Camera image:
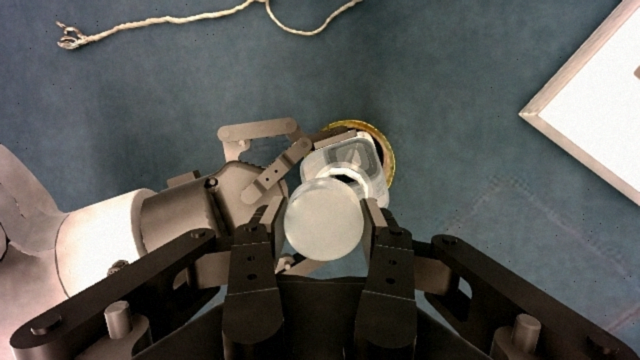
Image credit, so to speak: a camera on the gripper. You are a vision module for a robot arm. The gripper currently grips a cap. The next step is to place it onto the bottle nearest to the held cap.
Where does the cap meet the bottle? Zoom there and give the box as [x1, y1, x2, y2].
[260, 150, 400, 290]
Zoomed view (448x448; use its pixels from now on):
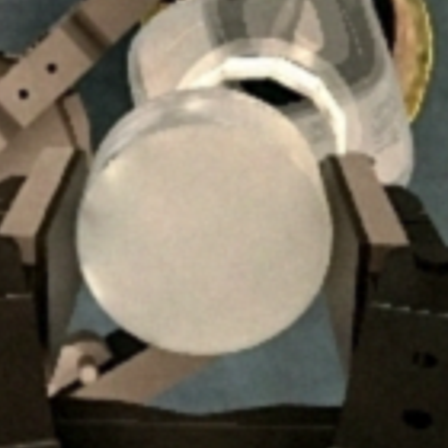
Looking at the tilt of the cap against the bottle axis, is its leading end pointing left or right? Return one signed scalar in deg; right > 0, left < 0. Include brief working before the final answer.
Leading end at (204, 199)
10 mm back along its center line: (203, 223)
If it were straight, that would be at (196, 218)
The difference has a component of 8.5 px right
At about 6.15 px/mm, that's 8.5 / 6.15 = 1.4 mm
Its rear end leans asin(1.4 / 10) = 8° that way, so its leading end points left
So: -8
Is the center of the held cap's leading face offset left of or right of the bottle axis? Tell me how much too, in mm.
Left, 5.4 mm
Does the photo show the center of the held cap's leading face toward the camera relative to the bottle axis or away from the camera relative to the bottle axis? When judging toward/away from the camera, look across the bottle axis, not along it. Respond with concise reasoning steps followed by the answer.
Leading end at (204, 199), bottle at (252, 161)
Gap along the axis ≈ 11.9 mm
Pushed straight on, it lands at (213, 179)
Its miss has a component of 31.1 px away from the camera
Scale that way ≈ 5.19 px/mm
Offset = 31.1 / 5.19 = 6.0 mm
So: Away
